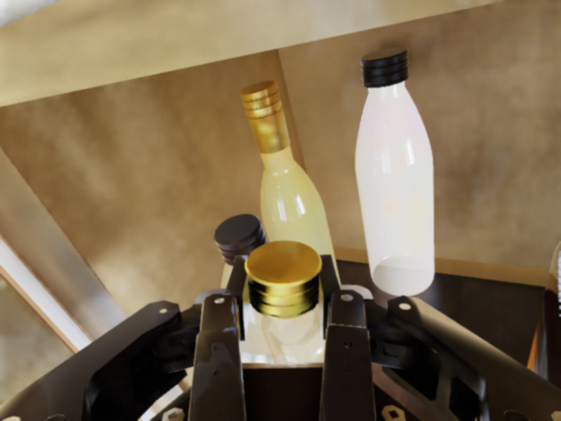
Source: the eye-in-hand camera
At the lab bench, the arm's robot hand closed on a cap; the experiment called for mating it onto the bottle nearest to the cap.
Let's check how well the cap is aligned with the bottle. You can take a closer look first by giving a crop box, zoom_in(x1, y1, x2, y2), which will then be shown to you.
zoom_in(230, 210, 390, 370)
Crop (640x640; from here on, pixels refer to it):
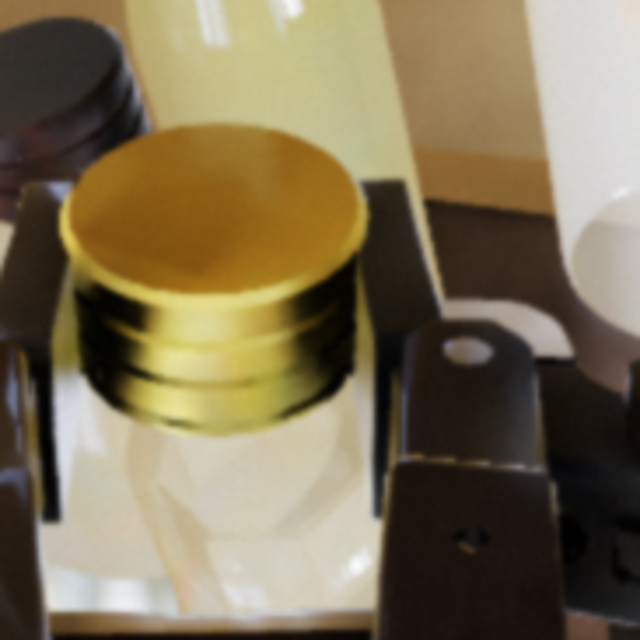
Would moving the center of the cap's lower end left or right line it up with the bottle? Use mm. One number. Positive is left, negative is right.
-0.8
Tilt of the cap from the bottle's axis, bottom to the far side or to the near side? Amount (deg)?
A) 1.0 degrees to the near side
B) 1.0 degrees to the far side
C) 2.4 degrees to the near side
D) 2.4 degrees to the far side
C
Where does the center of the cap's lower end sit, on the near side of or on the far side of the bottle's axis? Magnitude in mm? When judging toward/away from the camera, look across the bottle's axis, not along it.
Far side, 10.0 mm
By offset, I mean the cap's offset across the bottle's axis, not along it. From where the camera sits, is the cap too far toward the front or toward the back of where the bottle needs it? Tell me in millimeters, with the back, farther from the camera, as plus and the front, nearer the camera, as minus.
+10.0 mm
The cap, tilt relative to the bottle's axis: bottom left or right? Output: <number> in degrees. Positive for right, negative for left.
-12.9
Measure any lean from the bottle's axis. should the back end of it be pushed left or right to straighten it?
left
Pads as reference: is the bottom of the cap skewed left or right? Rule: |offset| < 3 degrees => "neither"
neither
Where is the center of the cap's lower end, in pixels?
(218, 329)
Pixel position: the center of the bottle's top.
(260, 430)
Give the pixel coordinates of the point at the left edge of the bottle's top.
(126, 479)
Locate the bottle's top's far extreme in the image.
(226, 333)
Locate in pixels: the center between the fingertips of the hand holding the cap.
(217, 253)
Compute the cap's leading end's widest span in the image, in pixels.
292 px
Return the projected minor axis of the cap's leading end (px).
197 px
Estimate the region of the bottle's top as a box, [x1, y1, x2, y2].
[125, 323, 401, 556]
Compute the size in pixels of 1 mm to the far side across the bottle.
6.9
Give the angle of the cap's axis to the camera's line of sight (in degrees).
49.0 degrees
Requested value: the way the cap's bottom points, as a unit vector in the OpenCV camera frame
[0.04, 0.89, 0.46]
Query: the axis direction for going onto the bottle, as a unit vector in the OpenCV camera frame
[0.25, 0.82, 0.52]
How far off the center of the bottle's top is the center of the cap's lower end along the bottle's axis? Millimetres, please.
7.1 mm
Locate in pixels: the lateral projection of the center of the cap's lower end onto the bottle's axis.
(246, 388)
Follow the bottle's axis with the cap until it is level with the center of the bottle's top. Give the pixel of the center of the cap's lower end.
(233, 370)
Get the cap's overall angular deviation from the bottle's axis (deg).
13.1 degrees
